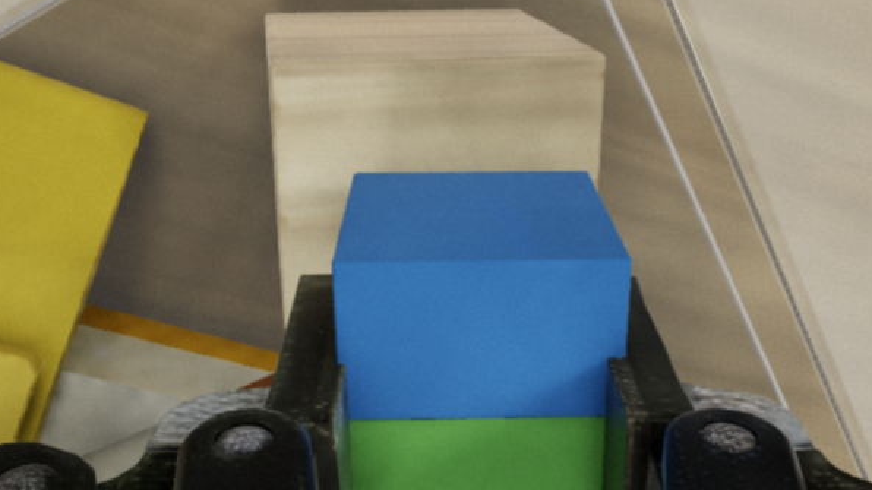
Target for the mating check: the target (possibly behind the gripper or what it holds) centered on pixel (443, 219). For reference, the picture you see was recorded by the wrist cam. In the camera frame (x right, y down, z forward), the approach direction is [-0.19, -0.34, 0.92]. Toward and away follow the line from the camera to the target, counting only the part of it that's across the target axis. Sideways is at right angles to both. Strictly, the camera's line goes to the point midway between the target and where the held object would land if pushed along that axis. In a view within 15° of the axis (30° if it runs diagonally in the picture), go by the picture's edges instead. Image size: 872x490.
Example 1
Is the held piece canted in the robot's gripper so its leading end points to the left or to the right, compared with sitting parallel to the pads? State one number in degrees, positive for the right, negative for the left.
-1

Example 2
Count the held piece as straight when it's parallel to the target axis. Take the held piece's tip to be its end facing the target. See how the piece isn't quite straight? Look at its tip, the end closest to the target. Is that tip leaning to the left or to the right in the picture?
Right

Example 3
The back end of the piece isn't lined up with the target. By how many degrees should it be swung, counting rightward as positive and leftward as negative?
+9°

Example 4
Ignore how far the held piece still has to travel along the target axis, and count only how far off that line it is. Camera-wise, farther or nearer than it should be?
Farther

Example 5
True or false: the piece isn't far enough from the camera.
False
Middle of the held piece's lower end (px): [470, 305]
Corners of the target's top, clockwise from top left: [267, 62], [608, 52], [591, 351], [286, 377]
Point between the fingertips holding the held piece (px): [473, 338]
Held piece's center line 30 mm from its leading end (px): [480, 416]
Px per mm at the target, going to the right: 6.4
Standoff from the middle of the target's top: 16.7 mm
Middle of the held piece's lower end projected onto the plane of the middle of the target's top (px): [449, 262]
